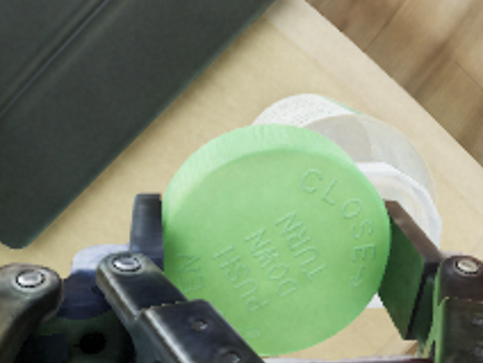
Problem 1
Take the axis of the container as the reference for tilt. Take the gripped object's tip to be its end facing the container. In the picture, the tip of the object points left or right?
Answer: left
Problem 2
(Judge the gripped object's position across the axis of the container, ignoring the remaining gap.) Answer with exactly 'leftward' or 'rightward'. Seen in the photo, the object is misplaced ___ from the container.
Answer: leftward
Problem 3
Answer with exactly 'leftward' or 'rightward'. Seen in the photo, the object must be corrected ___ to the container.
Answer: rightward
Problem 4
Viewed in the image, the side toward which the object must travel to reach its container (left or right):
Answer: Right
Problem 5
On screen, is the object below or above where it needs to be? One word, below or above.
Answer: above
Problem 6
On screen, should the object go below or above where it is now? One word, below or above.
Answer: below
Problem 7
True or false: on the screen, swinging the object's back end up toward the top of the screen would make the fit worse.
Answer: False
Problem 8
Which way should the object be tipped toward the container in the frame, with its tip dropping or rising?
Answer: dropping
